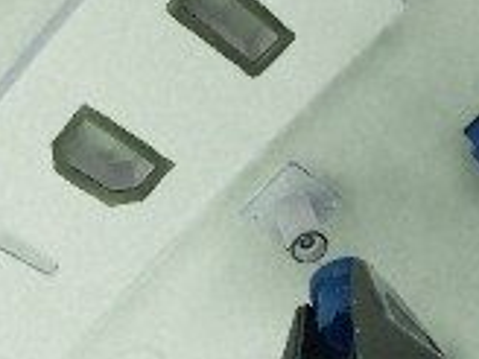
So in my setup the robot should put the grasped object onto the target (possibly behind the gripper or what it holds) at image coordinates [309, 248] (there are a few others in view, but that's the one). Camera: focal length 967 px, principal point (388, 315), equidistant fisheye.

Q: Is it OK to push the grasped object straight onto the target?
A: No. Swing the grasped object's tail end 7° right and 2° to the far side, pivoting on its leading end. Move the grasped object 3.3 mm left and 3.0 mm to the near side. Then slide it straight on.
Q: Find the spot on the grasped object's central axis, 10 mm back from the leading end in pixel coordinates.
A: (351, 315)
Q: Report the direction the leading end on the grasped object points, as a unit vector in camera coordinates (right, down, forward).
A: [-0.20, -0.65, 0.73]
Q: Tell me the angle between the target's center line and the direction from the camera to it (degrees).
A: 40°
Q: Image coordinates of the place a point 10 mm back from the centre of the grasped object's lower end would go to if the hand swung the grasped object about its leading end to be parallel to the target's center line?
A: (358, 314)
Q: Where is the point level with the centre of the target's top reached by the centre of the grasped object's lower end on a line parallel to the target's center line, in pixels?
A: (328, 251)
